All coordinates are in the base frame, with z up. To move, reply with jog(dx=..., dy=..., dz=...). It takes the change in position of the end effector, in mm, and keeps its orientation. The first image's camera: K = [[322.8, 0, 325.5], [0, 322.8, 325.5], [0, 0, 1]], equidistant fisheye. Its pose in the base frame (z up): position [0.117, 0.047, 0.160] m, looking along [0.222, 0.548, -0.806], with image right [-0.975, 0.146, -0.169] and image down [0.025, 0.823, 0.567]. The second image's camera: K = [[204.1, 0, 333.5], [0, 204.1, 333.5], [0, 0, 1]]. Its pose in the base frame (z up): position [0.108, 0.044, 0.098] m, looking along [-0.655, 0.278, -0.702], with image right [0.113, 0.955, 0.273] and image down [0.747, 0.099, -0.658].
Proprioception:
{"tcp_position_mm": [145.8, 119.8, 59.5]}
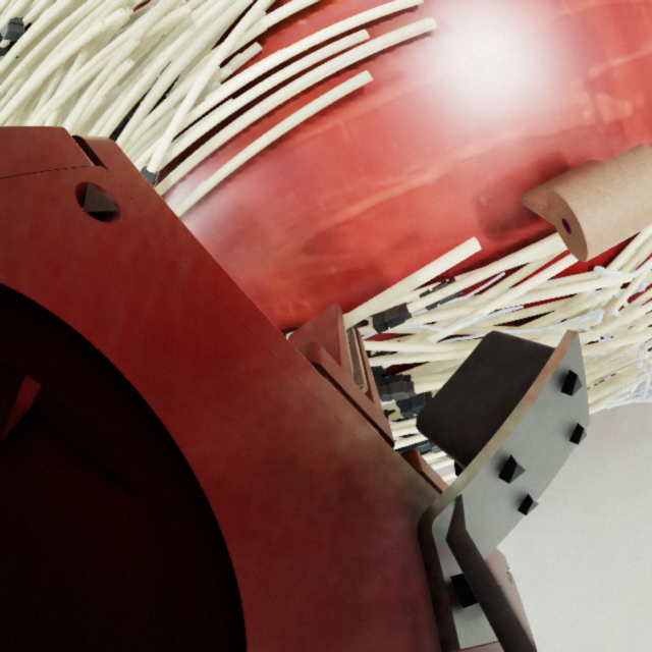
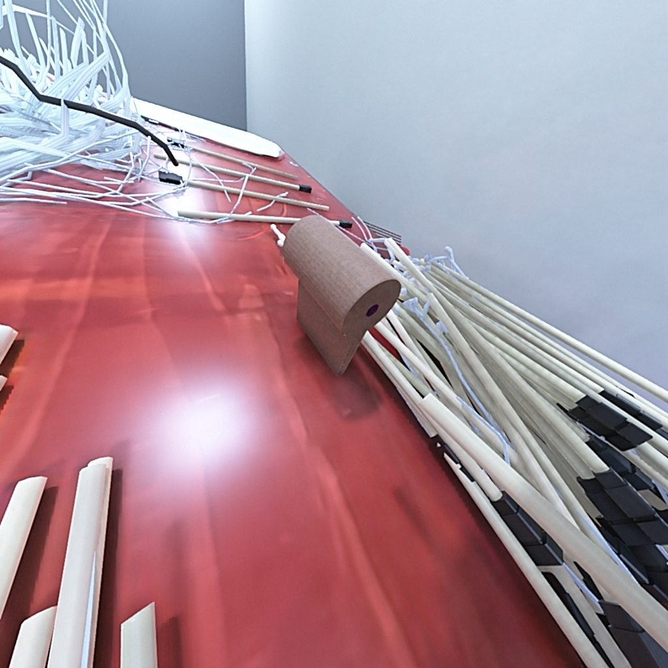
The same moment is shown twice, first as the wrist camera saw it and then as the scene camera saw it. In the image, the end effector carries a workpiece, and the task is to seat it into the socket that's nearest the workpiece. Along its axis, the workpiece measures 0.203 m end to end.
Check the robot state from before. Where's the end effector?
[145.8, 119.8, 59.5]
